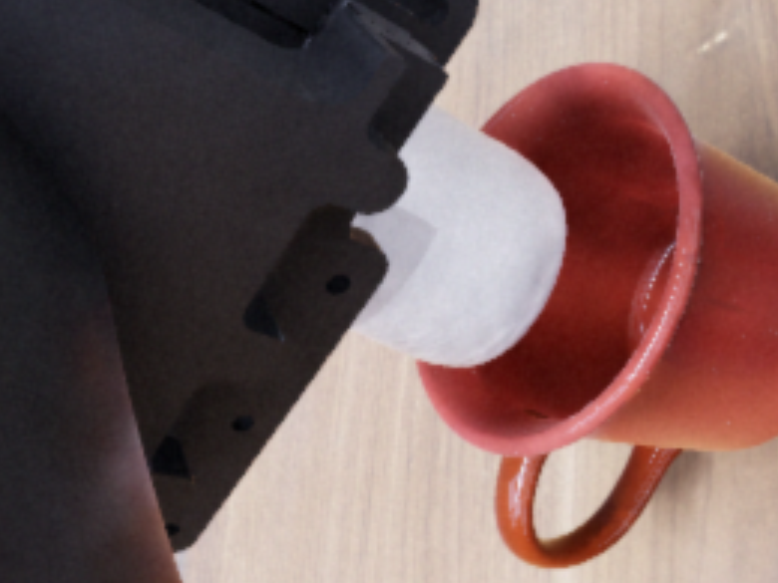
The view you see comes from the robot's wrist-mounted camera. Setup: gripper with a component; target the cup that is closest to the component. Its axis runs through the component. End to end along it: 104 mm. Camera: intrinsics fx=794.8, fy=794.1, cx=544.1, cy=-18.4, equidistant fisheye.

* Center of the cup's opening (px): x=526, y=248
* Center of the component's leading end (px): x=506, y=276
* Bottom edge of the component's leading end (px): x=466, y=359
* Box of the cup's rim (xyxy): [416, 74, 675, 437]
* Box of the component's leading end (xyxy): [450, 192, 571, 363]
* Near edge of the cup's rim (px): x=663, y=288
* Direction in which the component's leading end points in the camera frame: [0.75, 0.55, 0.37]
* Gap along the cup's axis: 3.8 mm
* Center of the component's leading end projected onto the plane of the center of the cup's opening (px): x=519, y=280
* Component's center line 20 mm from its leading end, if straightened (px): x=432, y=250
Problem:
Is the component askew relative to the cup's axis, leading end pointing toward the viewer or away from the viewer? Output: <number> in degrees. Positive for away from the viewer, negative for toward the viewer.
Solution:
-6
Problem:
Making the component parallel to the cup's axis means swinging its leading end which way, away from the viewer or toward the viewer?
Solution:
Away
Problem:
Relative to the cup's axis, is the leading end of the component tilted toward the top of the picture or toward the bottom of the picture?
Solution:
Down
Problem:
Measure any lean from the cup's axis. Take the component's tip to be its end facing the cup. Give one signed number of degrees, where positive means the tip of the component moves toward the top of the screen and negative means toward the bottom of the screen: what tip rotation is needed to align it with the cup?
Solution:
6
